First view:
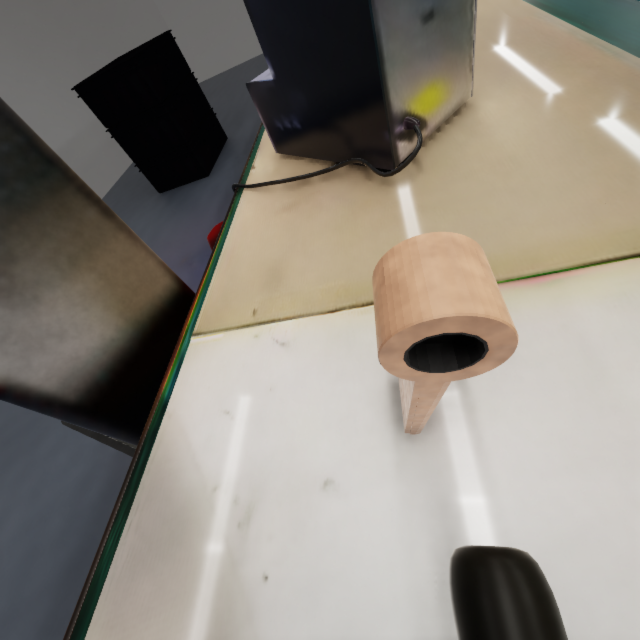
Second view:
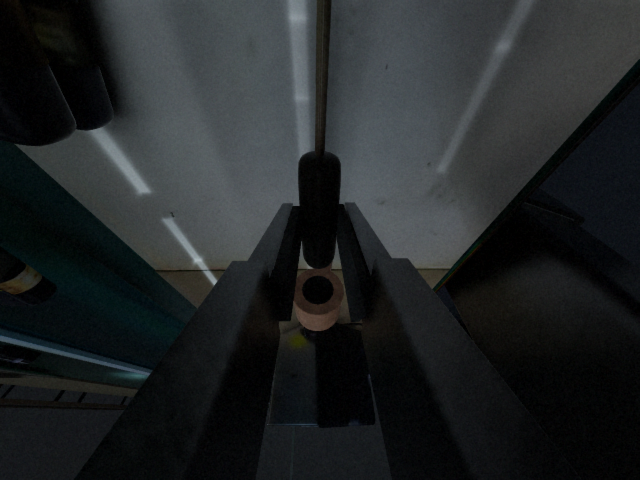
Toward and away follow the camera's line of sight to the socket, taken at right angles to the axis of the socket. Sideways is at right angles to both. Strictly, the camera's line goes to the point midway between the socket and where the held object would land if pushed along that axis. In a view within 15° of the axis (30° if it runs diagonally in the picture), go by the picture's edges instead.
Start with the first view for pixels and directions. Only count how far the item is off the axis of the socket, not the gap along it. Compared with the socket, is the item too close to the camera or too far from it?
Too close
